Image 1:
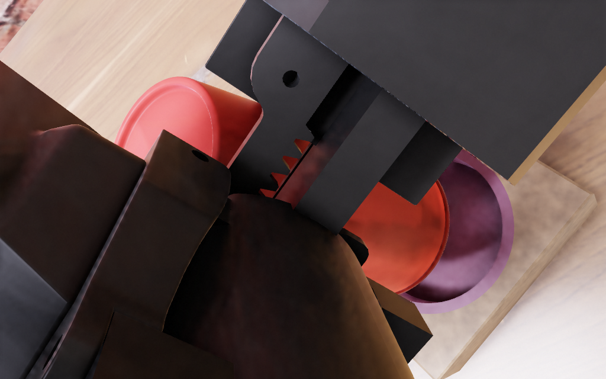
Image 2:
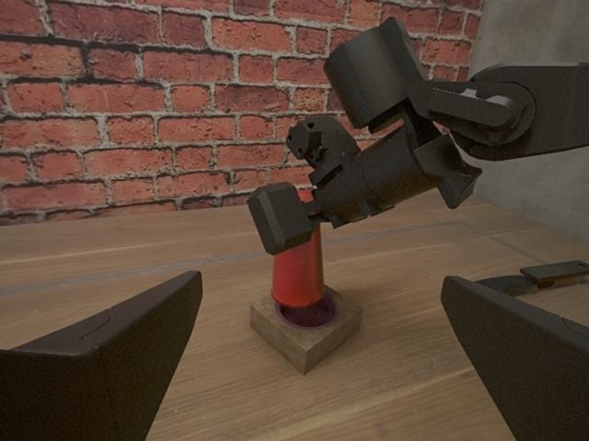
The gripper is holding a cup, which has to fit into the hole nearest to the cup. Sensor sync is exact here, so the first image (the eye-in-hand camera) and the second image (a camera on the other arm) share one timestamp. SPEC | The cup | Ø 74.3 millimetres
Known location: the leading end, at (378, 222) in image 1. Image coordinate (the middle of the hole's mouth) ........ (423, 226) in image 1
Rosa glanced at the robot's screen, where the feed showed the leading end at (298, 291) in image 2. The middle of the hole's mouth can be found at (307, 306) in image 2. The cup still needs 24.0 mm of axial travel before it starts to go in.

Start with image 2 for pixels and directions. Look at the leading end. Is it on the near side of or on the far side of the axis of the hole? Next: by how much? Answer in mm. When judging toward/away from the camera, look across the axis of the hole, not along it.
0.6 mm to the far side
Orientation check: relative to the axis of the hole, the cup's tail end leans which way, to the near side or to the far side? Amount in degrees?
2 deg to the far side
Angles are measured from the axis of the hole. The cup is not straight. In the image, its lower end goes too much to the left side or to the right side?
right
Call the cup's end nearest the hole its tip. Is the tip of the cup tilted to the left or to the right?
The tip is tilted to the right.
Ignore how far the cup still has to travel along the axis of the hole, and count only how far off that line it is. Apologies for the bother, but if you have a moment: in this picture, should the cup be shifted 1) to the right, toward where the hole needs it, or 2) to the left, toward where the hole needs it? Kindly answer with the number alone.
1
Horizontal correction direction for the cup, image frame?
right
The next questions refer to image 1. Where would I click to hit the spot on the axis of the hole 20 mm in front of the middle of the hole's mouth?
(409, 222)
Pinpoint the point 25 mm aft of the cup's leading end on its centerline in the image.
(353, 215)
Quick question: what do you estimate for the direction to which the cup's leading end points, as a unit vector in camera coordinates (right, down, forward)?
[0.59, 0.19, 0.78]
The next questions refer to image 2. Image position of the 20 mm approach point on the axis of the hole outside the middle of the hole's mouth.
(308, 295)
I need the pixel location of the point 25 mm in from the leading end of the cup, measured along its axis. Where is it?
(297, 275)
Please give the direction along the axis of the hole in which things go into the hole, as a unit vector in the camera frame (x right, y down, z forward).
[-0.06, 0.91, 0.41]
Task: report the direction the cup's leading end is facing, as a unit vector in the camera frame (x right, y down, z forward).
[0.01, 0.93, 0.37]
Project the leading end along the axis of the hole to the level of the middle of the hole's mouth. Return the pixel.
(296, 305)
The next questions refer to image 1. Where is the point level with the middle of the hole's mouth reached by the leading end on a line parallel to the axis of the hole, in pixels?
(396, 227)
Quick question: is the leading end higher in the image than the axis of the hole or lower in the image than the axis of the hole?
Lower
